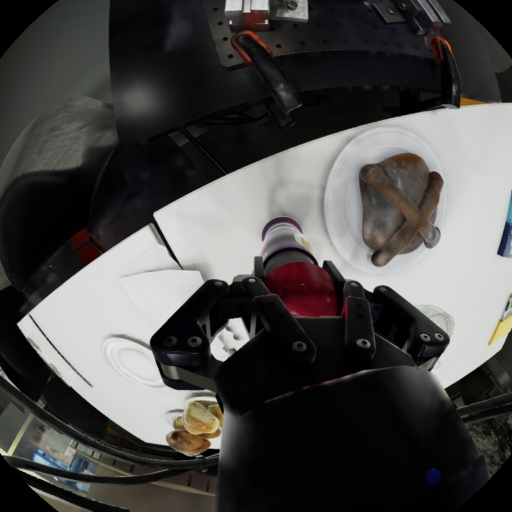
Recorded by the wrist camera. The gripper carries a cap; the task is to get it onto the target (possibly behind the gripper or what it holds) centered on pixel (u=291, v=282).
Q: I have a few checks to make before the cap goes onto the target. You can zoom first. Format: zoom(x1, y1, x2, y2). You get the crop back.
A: zoom(240, 220, 370, 350)
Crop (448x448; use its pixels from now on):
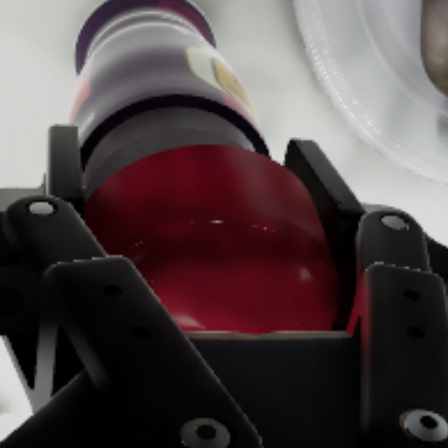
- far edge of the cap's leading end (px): (210, 331)
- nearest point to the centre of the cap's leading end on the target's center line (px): (184, 252)
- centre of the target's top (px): (177, 216)
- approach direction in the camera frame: [0.04, -0.40, 0.91]
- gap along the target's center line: 0.0140 m
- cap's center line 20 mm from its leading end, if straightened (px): (207, 309)
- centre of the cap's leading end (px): (194, 248)
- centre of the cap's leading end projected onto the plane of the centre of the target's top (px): (187, 213)
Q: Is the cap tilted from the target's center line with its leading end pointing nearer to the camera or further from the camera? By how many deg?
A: nearer, 8 degrees
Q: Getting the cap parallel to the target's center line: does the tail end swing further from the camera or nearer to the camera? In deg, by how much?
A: nearer, 8 degrees
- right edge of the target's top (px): (272, 196)
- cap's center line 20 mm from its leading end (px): (208, 321)
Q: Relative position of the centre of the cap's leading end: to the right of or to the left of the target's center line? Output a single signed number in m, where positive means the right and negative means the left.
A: 0.0022
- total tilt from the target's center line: 8 degrees
